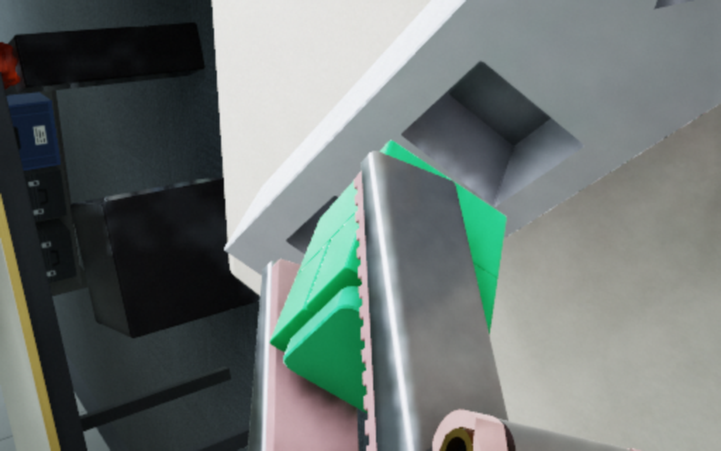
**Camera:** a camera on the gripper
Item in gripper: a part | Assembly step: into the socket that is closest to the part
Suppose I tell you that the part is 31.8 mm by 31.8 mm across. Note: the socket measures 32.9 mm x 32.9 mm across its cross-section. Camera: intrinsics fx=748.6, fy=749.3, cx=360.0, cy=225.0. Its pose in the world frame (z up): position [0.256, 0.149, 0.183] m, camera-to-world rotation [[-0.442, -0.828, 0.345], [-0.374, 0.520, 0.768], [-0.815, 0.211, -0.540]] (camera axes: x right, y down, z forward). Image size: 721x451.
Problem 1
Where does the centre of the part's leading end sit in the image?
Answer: [409, 218]

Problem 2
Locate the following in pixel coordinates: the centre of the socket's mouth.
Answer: [488, 139]

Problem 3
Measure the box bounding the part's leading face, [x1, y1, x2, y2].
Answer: [319, 138, 508, 286]

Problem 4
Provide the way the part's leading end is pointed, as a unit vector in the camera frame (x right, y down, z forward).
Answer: [0.23, -0.67, 0.71]

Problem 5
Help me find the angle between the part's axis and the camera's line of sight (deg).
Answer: 43

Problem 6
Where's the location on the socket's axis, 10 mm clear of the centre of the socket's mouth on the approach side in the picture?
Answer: [479, 166]

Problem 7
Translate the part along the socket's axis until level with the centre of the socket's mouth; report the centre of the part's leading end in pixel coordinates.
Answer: [442, 138]

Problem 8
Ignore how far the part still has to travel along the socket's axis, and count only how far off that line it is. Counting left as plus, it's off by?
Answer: 11 mm

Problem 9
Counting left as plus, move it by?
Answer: -11 mm

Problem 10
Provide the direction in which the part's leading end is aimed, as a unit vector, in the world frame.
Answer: [0.69, 0.11, -0.71]

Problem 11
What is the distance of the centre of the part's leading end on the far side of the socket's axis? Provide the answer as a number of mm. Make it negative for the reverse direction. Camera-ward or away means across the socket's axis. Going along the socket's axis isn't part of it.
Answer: 5

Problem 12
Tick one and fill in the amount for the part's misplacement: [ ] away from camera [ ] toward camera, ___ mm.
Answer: Away from camera, 5 mm

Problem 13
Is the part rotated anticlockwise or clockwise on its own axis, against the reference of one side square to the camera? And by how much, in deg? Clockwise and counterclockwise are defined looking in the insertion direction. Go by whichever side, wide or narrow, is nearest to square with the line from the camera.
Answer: 23 degrees clockwise

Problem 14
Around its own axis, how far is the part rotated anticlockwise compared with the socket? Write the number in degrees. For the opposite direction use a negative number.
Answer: 3

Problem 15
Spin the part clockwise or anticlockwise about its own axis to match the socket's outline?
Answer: clockwise

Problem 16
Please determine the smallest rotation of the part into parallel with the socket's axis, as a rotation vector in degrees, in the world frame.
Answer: [-5, 3, -4]

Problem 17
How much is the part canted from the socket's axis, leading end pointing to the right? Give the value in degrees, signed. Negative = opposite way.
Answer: -5

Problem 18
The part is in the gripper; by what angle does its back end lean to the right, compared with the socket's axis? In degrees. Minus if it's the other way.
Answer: 5

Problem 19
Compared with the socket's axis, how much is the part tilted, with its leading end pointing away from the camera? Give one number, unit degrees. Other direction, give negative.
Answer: 5

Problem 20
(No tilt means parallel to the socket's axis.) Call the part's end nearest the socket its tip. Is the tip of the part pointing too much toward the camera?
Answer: No
